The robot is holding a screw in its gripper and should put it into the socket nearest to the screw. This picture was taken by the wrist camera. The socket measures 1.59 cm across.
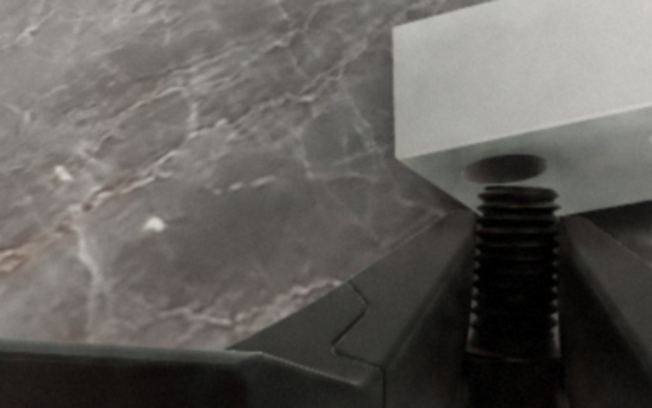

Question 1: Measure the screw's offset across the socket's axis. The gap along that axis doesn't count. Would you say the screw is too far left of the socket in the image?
No
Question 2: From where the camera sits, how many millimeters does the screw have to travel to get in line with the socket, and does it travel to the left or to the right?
2.0 mm, to the left
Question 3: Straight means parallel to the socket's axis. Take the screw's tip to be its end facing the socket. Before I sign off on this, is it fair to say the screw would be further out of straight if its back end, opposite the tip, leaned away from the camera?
Yes
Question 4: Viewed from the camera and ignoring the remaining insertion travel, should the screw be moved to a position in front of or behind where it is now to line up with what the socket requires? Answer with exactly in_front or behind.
behind
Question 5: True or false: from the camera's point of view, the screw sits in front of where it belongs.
True
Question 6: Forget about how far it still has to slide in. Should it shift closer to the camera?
No
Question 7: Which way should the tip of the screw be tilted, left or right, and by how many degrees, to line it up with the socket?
Left, 10 degrees
